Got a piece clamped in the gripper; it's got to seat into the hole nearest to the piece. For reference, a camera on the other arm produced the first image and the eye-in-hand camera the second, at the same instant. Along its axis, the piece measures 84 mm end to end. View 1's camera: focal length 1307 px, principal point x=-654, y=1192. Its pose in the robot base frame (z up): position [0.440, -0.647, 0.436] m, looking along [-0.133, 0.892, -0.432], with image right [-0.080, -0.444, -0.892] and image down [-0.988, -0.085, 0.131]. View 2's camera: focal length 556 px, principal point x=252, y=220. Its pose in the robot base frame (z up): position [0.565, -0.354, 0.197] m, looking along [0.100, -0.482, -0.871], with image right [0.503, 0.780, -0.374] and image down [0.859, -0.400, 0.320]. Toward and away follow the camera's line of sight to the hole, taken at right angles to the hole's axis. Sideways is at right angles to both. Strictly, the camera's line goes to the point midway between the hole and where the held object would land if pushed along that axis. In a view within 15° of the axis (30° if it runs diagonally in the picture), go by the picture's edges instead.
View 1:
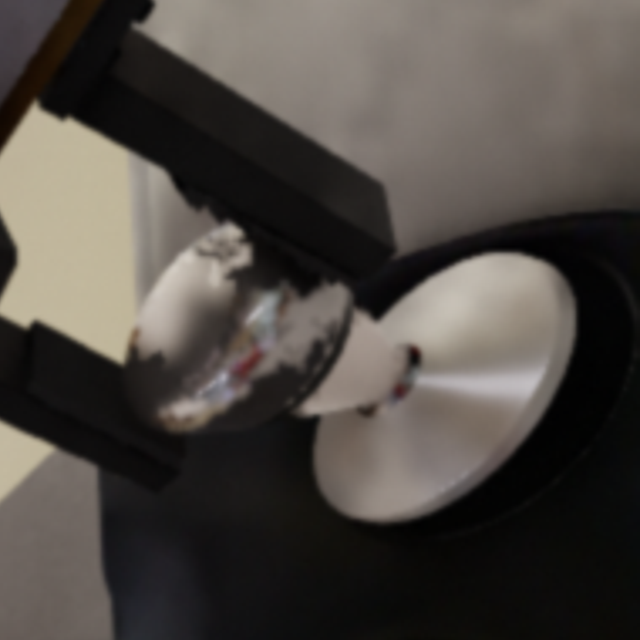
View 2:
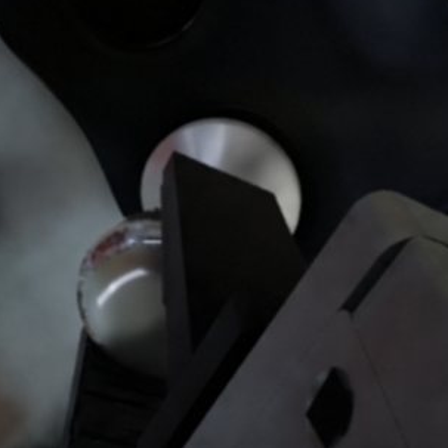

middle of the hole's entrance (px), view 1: x=462, y=398
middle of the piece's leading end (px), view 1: x=442, y=396
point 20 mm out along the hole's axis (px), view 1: x=420, y=388
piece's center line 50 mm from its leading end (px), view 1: x=291, y=352
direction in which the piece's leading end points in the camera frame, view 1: [0.96, 0.04, 0.27]
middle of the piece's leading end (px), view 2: x=221, y=196
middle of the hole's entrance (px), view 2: x=231, y=190
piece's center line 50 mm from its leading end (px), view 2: x=188, y=254
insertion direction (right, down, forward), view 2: [0.37, -0.32, 0.87]
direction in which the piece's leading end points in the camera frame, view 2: [0.14, -0.37, 0.92]
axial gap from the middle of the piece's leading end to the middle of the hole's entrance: 9.0 mm
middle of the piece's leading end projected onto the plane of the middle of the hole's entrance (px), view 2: x=231, y=189
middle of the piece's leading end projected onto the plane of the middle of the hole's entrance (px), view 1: x=461, y=400

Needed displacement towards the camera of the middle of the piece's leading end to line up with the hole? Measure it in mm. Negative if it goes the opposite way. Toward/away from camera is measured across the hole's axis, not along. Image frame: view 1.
0.0

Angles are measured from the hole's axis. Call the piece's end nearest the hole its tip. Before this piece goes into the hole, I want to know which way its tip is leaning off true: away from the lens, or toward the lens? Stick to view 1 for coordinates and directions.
Toward the lens
